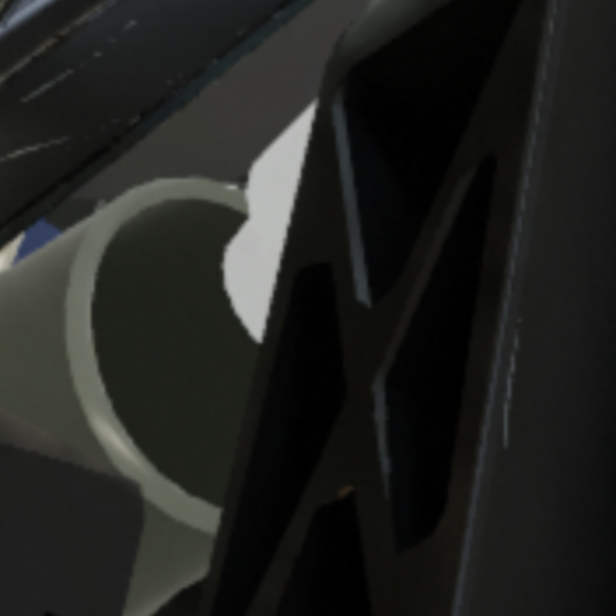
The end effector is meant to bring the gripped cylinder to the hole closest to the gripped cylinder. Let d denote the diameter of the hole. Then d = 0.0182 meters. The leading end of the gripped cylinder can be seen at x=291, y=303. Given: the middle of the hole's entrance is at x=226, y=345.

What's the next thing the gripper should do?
Swing the gripped cylinder's back end 11° down in the image and 12° closer to the camera, pivoting on its leading end. Shift the gripped cylinder 2 mm closer to the camera. Then push it straight in.
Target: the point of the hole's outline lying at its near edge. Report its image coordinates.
x=117, y=414
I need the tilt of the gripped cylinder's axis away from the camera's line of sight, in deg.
57
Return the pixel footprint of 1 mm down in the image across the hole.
17.7
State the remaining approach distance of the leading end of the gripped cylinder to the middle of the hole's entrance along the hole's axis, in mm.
4 mm
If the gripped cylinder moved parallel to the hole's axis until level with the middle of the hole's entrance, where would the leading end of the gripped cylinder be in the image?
x=245, y=332
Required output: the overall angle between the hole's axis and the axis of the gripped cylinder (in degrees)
16
